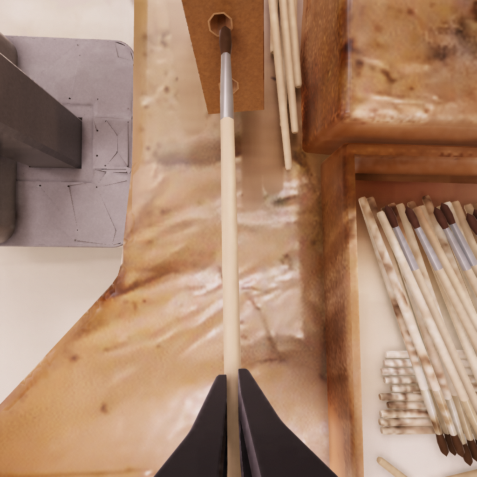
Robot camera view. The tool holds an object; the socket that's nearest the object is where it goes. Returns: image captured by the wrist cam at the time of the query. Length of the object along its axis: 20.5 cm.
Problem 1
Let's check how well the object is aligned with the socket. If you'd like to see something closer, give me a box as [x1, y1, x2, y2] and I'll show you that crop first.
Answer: [170, 0, 270, 100]
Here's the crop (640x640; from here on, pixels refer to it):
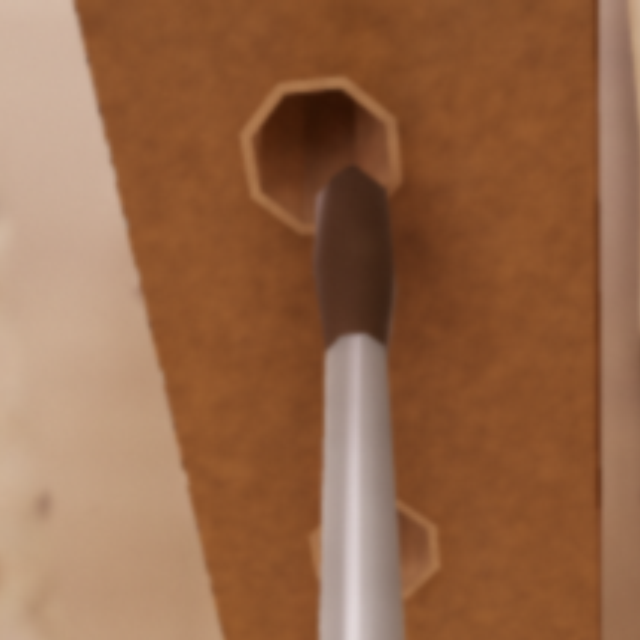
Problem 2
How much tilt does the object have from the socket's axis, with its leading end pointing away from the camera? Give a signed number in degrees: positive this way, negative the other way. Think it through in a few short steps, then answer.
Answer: If it were straight, the object would be seen about 35° from end-on
It's seen about 40° from end-on
Its rear end leans 40 - 35 = 5° further from the camera, so its leading end points nearer to the camera
So: -5
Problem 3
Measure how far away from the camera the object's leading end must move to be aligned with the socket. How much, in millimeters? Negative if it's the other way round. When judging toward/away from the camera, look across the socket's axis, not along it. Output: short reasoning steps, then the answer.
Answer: Leading end at (352, 163), socket at (322, 158)
Gap along the axis ≈ 1.4 mm
Pushed straight in, it lands at (352, 150)
Its miss has a component of 8.5 px nearer to the camera
Scale that way ≈ 13.16 px/mm
Offset = 8.5 / 13.16 = 0.6 mm
So: 0.6
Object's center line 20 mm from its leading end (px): (357, 379)
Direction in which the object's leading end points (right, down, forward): [-0.03, -0.96, 0.27]
